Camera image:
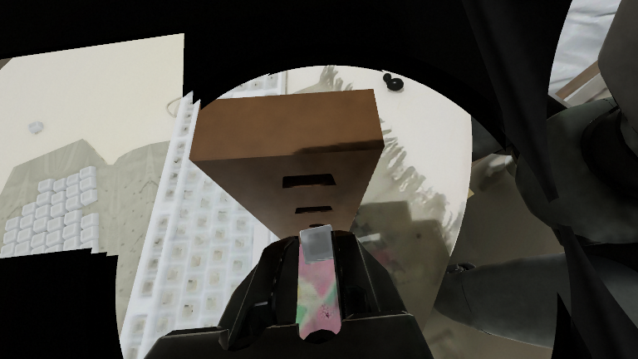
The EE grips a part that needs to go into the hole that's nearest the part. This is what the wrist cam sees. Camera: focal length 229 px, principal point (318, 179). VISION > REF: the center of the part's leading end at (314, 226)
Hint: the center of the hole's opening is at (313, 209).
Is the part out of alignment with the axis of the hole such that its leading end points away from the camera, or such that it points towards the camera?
towards
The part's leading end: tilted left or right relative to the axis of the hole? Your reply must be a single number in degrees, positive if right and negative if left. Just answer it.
-8.6
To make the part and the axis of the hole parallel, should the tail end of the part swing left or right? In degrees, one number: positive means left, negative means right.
8.6
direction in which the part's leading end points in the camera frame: [-0.20, -0.92, 0.34]
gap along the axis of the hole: 8 mm
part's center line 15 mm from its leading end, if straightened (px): (316, 259)
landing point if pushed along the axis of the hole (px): (314, 210)
